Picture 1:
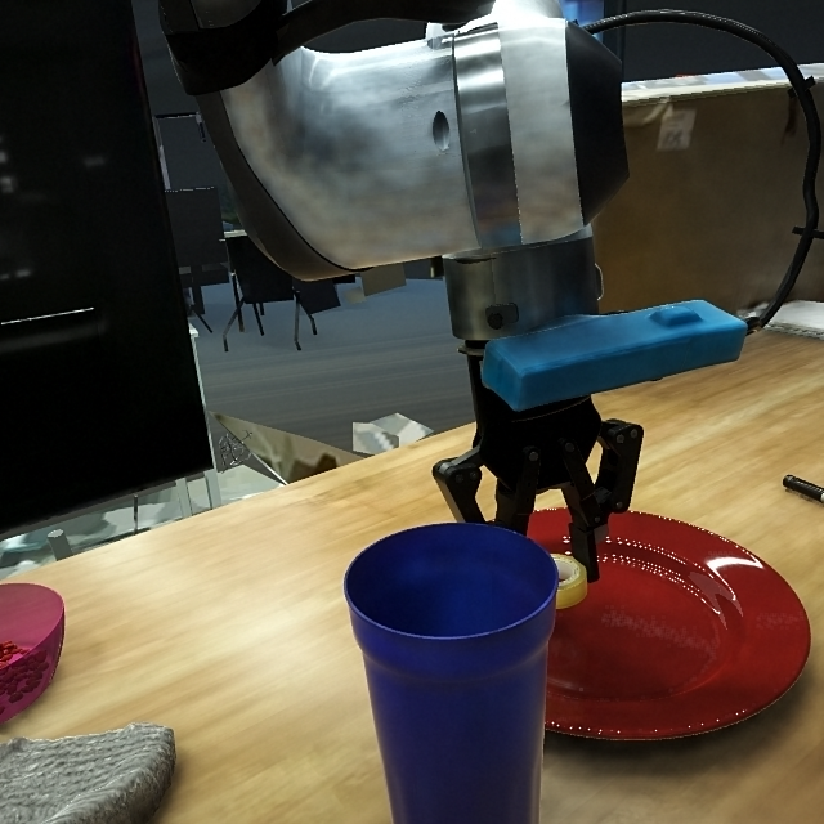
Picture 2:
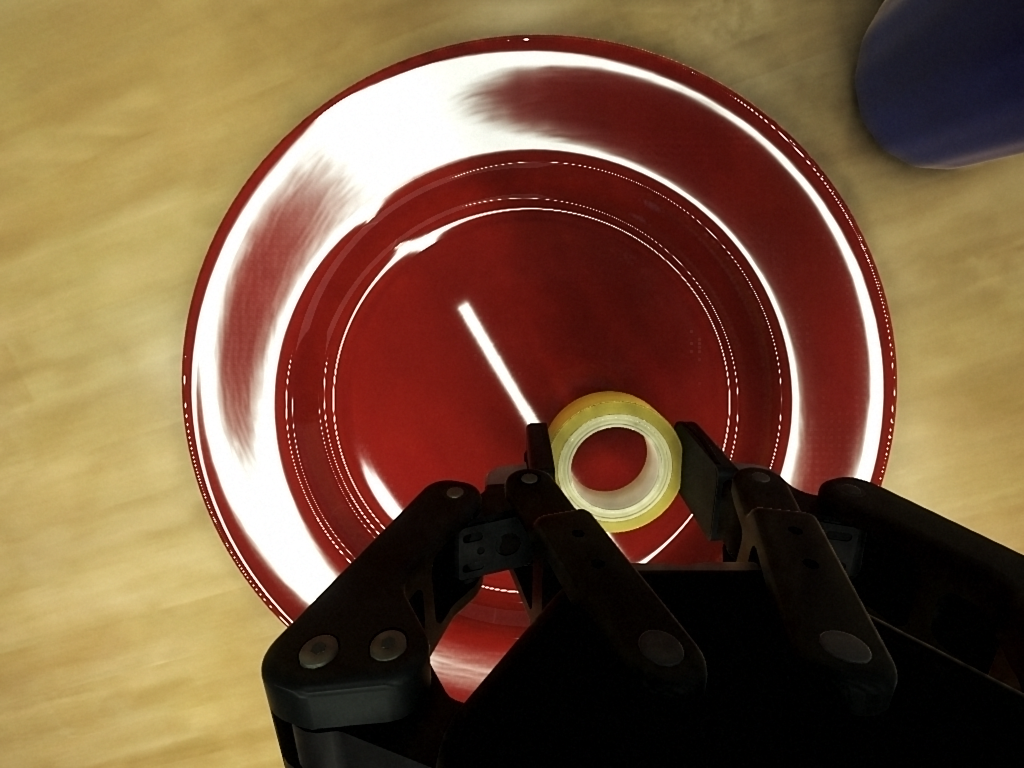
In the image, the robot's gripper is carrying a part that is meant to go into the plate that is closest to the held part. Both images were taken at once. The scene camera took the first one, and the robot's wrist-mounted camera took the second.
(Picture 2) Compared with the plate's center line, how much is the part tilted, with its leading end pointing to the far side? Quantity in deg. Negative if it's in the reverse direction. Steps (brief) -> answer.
If it were straight, the part would be seen about 21° from end-on
It's seen about 23° from end-on
Its rear end leans 23 - 21 = 2° to the far side, so its leading end points to the near side
So: -2
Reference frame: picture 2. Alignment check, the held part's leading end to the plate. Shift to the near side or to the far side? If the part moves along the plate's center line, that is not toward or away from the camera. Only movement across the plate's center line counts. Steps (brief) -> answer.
Picture 2: leading end at (606,453), plate at (526,426)
Picture 1: leading end at (553,590), plate at (594,601)
Let g be the gap along the axis, d the offset away from picture 2's camera, and s the offset to the right in picture 2
s ≈ 26.6 mm
In picture 2 it looks 7.4 mm out along the axis: 0.28 g + 0.93 d - 0.25 s = 7.4
In picture 1 it looks 5.6 mm out along the axis: 0.83 g + 0.4 d - 0.38 s = 5.6
Solving: g = 13.6 mm, d = 11.0 mm
So: near side
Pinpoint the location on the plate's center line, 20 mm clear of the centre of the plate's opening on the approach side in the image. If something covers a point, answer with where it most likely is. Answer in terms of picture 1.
(594,576)
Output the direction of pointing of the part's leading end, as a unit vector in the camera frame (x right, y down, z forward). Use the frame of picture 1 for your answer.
[0.13, 0.94, 0.32]
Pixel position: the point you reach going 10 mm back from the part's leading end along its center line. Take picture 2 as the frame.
(612,464)
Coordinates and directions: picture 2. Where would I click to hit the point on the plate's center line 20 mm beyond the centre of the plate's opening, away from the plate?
(525,442)
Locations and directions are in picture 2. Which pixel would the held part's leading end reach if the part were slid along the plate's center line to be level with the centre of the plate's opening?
(601,441)
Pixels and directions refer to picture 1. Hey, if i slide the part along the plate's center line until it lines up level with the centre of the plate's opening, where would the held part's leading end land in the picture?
(553,607)
